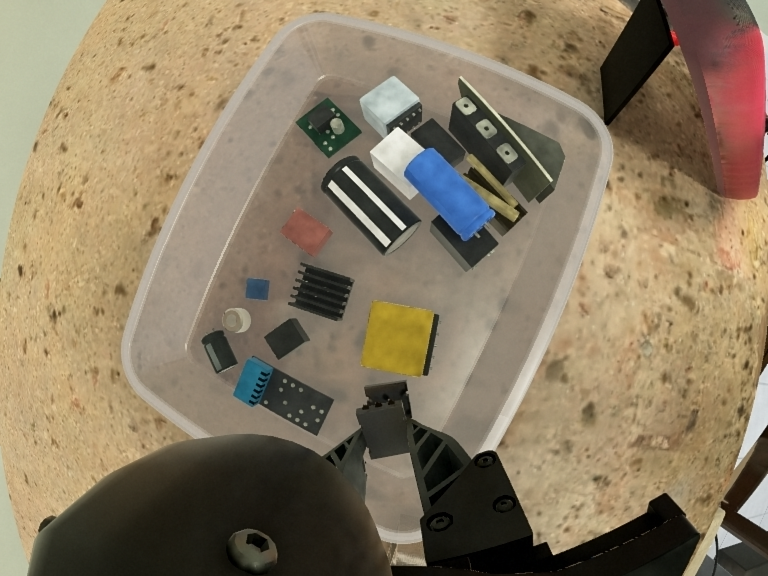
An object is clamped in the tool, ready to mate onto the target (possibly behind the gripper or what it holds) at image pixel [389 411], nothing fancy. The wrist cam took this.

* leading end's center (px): [385, 427]
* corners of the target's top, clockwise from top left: [363, 387], [406, 381], [415, 434], [372, 439]
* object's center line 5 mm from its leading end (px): [385, 434]
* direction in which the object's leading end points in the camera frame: [0.00, -0.21, 0.98]
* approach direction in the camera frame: [0.08, 0.06, 0.99]
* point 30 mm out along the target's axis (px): [383, 432]
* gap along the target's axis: 8.6 mm
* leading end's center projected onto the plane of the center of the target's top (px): [387, 421]
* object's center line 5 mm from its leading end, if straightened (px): [384, 431]

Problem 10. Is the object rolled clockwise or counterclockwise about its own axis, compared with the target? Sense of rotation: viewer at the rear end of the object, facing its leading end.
counterclockwise

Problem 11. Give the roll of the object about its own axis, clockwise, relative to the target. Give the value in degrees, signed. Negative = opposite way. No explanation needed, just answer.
-3.7

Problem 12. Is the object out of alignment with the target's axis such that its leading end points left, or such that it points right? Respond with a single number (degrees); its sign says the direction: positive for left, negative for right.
8.3

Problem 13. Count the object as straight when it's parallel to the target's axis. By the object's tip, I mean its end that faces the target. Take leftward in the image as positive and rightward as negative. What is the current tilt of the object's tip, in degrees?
8.3°

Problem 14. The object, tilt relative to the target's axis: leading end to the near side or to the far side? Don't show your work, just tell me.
near side

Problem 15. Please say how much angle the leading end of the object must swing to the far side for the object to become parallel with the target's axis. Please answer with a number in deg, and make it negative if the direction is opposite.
14.5

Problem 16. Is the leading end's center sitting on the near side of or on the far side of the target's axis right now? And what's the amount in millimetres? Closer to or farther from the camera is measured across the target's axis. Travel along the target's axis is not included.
far side, 5.3 mm

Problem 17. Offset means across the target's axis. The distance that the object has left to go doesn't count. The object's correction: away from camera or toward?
Toward the camera.
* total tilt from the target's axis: 16.6°
